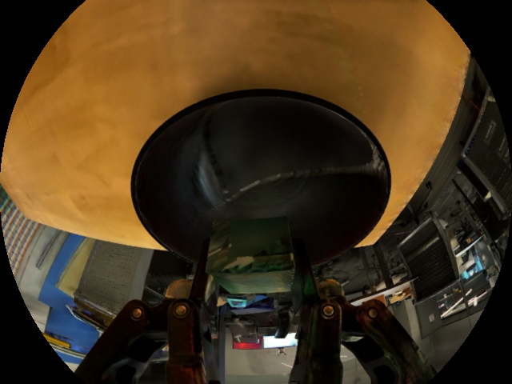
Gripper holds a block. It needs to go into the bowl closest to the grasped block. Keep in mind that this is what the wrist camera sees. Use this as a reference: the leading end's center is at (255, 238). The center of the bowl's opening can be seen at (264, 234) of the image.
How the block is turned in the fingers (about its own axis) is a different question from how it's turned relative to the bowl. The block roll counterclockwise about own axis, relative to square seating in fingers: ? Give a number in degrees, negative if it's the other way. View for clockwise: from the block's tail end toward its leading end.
8
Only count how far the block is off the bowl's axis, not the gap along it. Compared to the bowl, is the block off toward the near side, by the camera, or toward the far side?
Toward the near side, 7 mm.
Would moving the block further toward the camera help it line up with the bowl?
No
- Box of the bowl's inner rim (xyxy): [133, 96, 388, 275]
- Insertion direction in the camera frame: [-0.02, -0.70, 0.71]
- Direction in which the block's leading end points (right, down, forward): [-0.01, -0.70, 0.72]
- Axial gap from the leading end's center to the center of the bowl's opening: 7 mm
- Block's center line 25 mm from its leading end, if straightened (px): (255, 279)
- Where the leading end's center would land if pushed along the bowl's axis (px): (254, 228)
